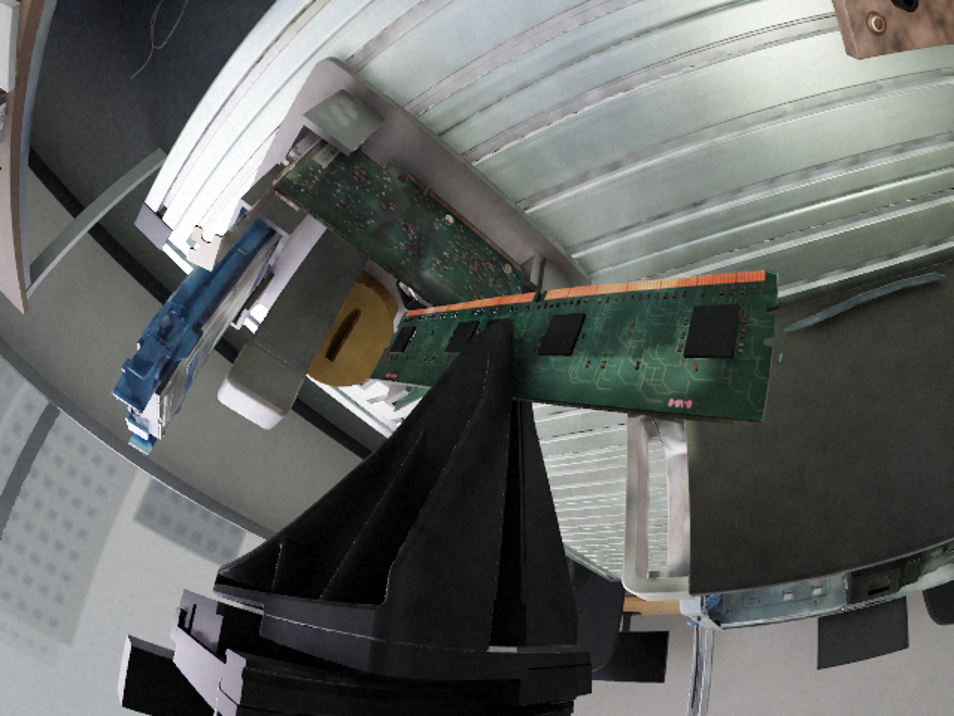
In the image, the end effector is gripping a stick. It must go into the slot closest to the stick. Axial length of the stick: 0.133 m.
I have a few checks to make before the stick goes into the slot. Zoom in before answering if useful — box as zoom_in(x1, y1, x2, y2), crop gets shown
zoom_in(290, 170, 630, 510)
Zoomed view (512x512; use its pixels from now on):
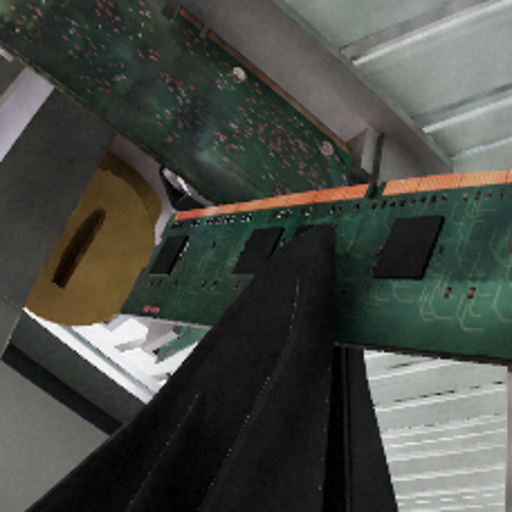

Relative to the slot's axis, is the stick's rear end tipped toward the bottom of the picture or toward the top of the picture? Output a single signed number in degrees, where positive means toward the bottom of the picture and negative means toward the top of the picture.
-4

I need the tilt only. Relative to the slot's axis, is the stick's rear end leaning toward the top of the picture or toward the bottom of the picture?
up

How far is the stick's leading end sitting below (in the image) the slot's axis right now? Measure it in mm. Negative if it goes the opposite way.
1.1

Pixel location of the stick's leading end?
x=148, y=263

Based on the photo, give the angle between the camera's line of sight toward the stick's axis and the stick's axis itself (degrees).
27

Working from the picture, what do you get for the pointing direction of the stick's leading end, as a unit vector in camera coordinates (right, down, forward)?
[-0.63, -0.01, 0.77]

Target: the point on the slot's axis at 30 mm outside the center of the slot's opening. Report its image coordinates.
x=91, y=249

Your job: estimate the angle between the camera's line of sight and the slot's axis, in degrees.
9

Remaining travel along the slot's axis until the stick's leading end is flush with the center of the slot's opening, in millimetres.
Unclear from nearly end-on: roughly 89 to 116 mm. A side view would help.

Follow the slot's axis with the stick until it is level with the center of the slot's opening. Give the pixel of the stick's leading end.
x=85, y=248

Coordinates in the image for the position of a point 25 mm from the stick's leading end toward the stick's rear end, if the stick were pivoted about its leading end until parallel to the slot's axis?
x=177, y=271
